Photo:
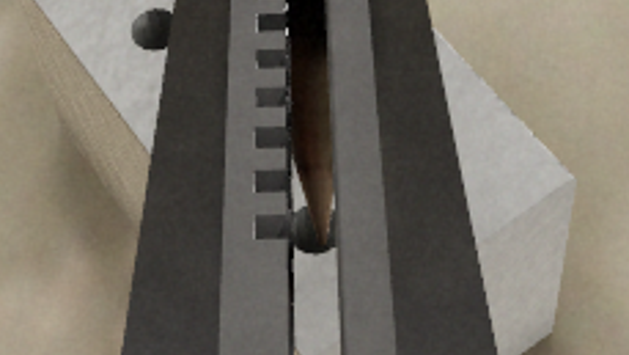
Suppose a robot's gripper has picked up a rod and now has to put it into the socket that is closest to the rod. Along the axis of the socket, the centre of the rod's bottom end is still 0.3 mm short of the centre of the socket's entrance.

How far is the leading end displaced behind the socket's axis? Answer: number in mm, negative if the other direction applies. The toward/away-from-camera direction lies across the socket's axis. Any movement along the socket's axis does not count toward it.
-1.6
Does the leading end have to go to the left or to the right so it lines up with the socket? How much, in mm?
left, 0.6 mm
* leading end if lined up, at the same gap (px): (314, 227)
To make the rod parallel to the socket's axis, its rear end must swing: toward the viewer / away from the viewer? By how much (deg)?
toward, 5°
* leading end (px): (322, 242)
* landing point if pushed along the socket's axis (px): (322, 243)
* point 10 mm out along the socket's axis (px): (309, 180)
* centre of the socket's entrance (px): (314, 229)
